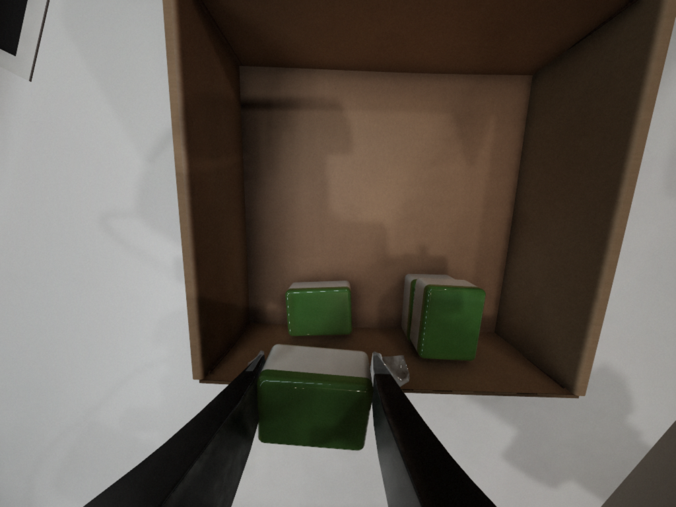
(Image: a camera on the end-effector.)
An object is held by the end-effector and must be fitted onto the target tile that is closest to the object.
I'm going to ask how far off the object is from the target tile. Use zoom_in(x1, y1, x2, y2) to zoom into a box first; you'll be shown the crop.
zoom_in(220, 260, 420, 460)
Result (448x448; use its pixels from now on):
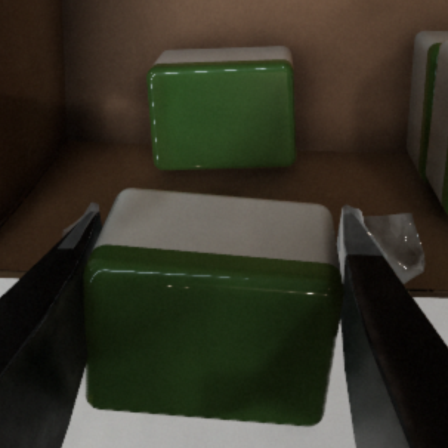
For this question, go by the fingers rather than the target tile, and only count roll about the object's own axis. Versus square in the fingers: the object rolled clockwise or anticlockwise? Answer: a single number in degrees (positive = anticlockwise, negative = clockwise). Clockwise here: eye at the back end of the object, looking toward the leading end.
-6
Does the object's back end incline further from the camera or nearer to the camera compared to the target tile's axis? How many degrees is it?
Further, 6°
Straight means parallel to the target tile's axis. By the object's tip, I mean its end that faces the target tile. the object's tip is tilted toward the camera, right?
yes
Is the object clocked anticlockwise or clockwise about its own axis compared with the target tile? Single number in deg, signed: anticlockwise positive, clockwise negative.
-7
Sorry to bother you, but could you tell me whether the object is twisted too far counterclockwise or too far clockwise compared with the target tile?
Clockwise
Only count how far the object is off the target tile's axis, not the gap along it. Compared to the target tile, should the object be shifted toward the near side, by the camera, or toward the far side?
Toward the near side, 9 mm.
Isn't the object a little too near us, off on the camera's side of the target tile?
No
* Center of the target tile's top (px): [221, 120]
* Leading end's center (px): [220, 255]
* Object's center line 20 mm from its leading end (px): [209, 345]
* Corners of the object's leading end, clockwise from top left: [120, 182], [331, 200], [313, 322], [118, 306]
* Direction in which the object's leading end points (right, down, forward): [0.02, -0.28, 0.96]
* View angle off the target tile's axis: 25°
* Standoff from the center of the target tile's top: 45 mm
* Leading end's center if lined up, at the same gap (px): [200, 212]
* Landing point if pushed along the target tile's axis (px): [236, 152]
